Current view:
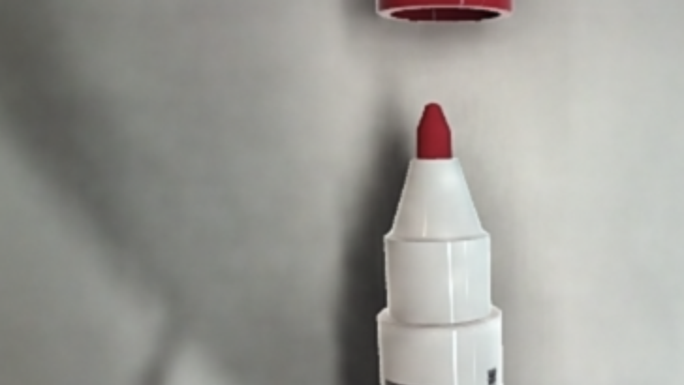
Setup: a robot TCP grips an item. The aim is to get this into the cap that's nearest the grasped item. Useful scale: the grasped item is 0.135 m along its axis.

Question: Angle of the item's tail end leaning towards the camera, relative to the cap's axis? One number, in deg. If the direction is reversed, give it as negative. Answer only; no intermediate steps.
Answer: 3
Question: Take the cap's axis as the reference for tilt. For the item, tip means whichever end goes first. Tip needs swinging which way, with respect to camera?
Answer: Toward the camera.
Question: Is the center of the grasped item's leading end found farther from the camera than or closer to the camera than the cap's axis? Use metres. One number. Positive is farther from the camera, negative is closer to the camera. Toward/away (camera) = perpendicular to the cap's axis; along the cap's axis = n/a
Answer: -0.0034
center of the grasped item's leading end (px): (432, 102)
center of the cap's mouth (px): (445, 14)
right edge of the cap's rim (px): (501, 15)
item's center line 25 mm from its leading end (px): (439, 323)
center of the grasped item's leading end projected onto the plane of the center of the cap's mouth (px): (429, 10)
